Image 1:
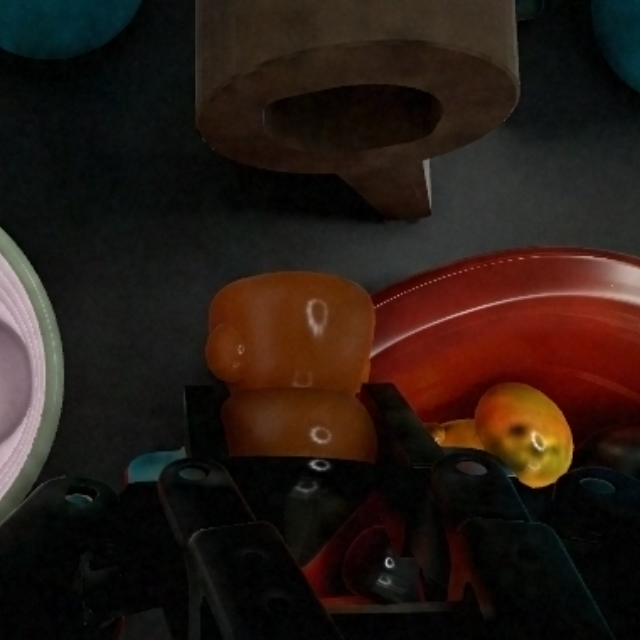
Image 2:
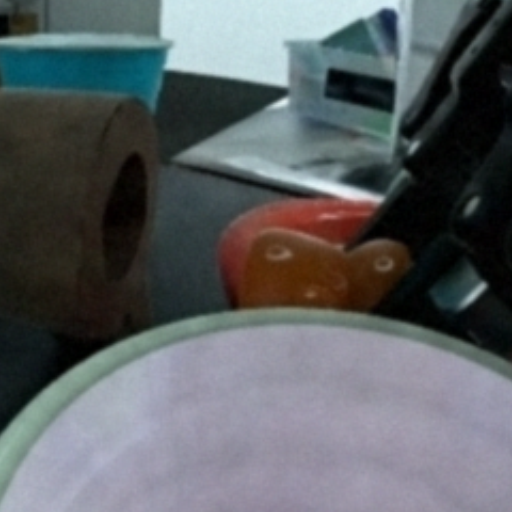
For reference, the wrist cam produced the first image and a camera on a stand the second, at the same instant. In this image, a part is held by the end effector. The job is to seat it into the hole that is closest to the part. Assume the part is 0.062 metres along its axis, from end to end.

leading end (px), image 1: (287, 286)
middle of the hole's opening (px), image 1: (349, 122)
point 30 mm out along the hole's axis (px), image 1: (353, 256)
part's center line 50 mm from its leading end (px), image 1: (292, 511)
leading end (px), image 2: (241, 300)
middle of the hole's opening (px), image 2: (127, 219)
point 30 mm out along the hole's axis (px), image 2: (236, 236)
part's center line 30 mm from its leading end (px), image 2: (360, 309)
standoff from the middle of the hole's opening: 34.6 mm
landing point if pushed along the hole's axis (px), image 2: (111, 275)
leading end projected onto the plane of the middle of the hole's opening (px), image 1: (284, 141)
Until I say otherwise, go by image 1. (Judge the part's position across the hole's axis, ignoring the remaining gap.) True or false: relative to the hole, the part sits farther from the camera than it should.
True
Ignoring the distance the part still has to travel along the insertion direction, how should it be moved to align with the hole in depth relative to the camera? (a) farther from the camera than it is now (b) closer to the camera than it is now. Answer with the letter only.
b
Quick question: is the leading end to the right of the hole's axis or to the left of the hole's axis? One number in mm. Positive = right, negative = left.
-14.5
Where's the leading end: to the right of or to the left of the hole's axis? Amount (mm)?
left, 14.5 mm
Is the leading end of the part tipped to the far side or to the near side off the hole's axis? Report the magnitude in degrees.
far side, 7°
